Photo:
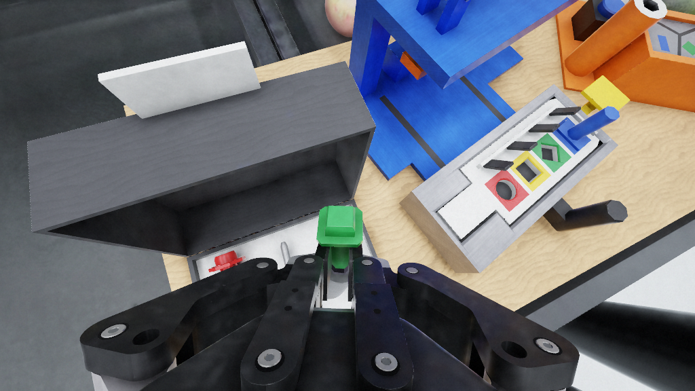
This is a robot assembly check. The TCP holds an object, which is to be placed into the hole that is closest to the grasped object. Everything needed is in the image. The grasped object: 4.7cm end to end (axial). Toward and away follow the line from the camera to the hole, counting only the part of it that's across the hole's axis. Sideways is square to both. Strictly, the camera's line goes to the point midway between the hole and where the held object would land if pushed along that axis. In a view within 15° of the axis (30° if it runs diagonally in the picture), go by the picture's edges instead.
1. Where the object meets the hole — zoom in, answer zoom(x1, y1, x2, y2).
zoom(310, 180, 410, 280)
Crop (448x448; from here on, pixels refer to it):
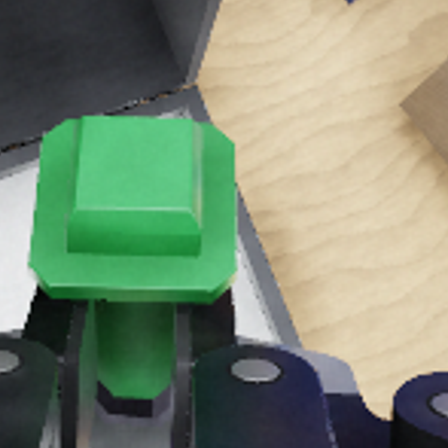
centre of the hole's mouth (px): [135, 360]
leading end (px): [136, 355]
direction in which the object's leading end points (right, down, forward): [-0.02, 0.65, 0.76]
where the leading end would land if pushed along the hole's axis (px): [133, 361]
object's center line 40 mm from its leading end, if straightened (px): [203, 238]
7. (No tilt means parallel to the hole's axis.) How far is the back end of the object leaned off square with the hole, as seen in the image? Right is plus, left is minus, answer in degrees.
-13.3°
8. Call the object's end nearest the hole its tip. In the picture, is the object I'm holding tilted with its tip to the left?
No
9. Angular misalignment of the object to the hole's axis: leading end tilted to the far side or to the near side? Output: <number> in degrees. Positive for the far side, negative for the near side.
-1.6
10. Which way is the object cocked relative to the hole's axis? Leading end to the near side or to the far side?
near side
